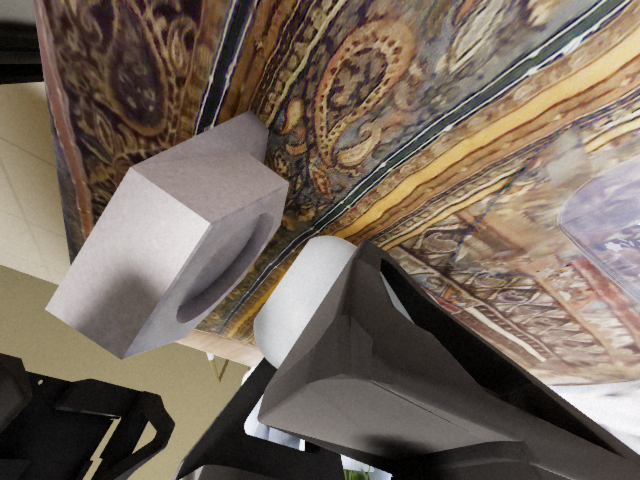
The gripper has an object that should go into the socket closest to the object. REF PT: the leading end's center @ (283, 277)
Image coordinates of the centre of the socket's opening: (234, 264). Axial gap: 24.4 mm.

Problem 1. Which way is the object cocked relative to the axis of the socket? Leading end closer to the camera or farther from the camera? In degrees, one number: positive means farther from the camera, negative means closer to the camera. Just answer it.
0
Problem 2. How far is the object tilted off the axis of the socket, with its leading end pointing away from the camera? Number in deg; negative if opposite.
0
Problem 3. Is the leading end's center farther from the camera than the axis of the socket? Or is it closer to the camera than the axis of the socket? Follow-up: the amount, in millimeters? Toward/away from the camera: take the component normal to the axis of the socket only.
closer, 4.6 mm
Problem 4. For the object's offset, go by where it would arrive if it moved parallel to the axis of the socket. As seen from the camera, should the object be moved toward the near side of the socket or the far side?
far
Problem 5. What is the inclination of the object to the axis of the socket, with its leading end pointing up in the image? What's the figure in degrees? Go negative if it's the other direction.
-1
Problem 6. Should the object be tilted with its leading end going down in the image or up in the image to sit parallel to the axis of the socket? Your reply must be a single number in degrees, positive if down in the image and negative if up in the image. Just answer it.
-1
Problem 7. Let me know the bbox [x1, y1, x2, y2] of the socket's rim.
[176, 212, 273, 323]
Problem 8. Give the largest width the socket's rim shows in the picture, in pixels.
143 px
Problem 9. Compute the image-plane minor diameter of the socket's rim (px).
34 px
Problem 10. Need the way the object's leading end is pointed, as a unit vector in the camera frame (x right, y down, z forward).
[-0.82, -0.57, -0.04]
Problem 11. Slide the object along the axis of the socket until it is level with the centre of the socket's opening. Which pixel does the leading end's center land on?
(244, 249)
